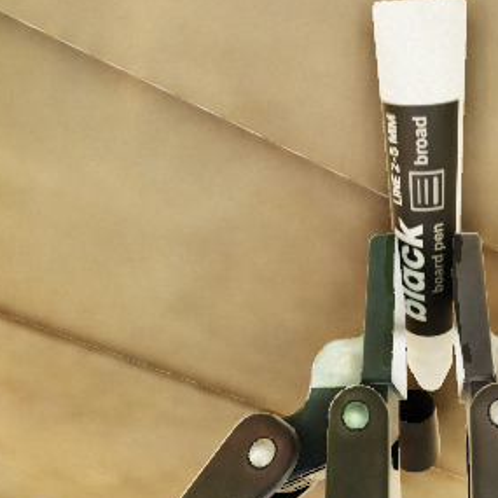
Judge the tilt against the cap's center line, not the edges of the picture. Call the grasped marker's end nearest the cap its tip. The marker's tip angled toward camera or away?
away
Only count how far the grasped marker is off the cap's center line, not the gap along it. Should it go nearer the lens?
Yes
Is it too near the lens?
No
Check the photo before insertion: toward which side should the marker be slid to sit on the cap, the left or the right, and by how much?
The left, 6 mm
